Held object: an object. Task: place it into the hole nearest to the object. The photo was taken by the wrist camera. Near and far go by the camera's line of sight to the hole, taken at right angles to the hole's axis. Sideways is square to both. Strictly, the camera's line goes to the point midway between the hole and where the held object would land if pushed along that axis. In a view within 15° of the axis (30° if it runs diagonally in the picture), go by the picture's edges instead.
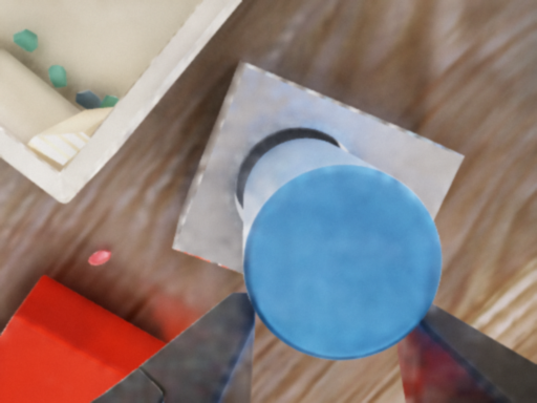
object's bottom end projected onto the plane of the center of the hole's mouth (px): (304, 198)
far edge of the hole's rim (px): (326, 243)
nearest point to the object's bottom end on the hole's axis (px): (298, 192)
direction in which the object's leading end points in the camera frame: [-0.04, -0.16, 0.99]
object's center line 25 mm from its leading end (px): (317, 219)

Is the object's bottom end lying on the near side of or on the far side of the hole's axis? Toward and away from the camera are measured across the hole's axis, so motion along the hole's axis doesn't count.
far side

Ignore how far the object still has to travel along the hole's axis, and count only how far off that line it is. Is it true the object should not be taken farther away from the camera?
Yes
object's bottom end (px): (305, 200)

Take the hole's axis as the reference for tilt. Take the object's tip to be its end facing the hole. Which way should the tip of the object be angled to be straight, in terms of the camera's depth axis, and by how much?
Toward the camera, 5°

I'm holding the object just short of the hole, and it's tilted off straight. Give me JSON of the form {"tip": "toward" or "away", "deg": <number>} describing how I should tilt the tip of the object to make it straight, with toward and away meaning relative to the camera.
{"tip": "toward", "deg": 5}

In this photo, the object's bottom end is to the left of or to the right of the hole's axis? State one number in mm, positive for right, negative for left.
0.5
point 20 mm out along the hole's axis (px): (309, 212)
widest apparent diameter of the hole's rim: 127 px
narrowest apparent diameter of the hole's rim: 122 px
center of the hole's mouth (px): (297, 190)
